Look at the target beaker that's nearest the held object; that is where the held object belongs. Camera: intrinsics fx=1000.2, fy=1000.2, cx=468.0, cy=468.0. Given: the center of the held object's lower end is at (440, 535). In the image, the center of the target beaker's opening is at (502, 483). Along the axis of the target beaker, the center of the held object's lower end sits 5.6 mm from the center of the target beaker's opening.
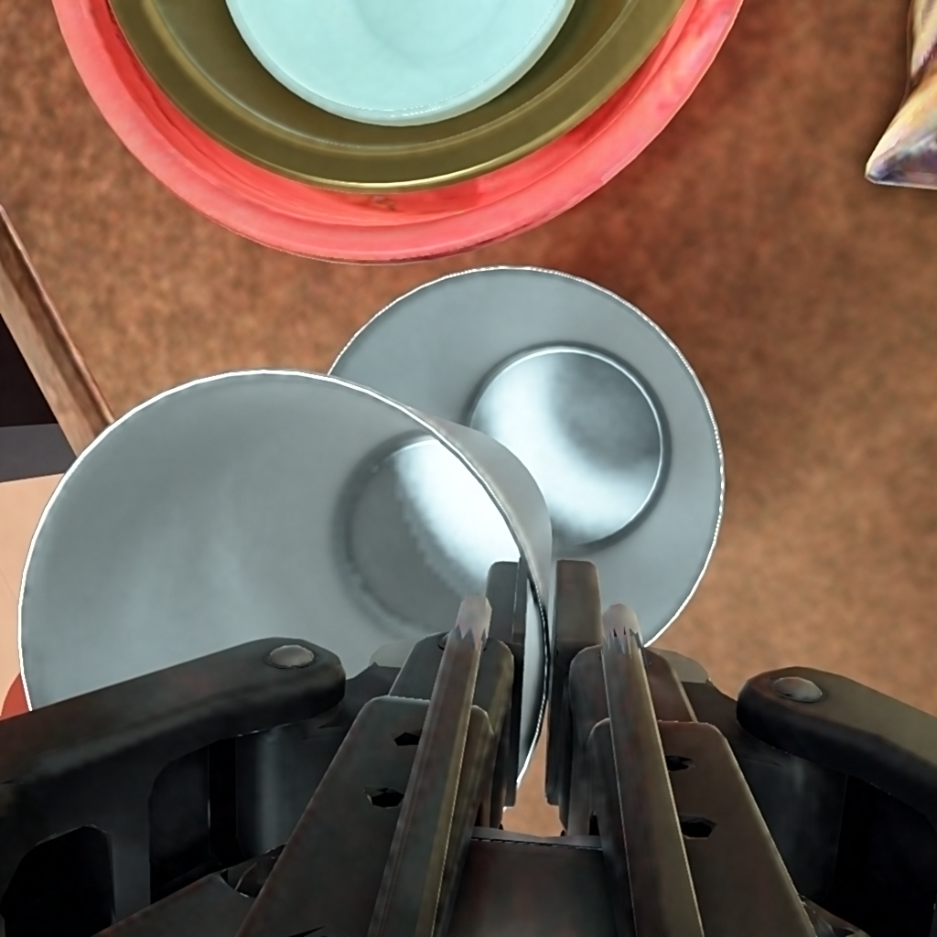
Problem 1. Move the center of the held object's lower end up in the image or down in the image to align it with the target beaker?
up
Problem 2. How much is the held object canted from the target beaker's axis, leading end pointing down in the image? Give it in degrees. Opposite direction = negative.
1
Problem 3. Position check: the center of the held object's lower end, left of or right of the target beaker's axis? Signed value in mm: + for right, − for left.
-15
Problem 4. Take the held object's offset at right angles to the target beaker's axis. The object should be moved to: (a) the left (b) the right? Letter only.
b
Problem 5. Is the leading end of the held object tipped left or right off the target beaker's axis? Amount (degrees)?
left, 2°
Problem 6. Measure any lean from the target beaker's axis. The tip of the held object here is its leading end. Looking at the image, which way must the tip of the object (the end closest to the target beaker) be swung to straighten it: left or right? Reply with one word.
right
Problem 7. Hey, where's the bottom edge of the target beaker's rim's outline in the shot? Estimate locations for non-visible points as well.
(502, 689)
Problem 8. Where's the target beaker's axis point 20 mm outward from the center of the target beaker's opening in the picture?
(488, 492)
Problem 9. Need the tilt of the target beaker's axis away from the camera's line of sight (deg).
12°
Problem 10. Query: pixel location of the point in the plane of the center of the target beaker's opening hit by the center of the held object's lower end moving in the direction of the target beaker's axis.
(445, 532)
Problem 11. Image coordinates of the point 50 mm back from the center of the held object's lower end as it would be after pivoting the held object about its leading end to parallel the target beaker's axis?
(383, 572)
